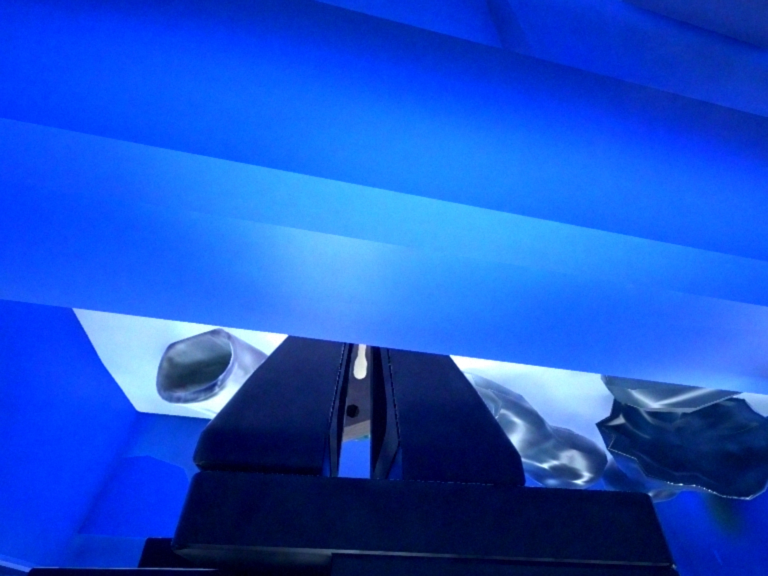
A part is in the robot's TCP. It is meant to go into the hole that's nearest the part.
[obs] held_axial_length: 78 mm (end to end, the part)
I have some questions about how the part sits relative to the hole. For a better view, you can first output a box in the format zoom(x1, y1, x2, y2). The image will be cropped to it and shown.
zoom(290, 320, 430, 460)
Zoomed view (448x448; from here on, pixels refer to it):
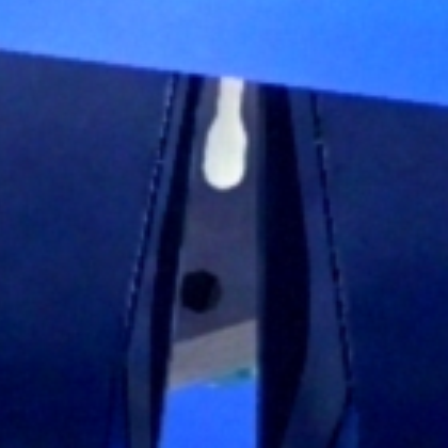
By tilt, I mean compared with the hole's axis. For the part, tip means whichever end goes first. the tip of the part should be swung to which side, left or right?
left
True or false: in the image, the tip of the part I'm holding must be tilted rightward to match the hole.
False
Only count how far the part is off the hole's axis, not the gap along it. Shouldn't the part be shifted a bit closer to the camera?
Yes
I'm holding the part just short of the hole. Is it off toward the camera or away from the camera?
It's off away from the camera.
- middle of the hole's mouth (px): (200, 291)
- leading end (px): (222, 182)
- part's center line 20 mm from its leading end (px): (230, 93)
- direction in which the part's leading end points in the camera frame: [-0.09, 0.66, 0.75]
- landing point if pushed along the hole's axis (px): (205, 235)
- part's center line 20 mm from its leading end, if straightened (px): (249, 100)
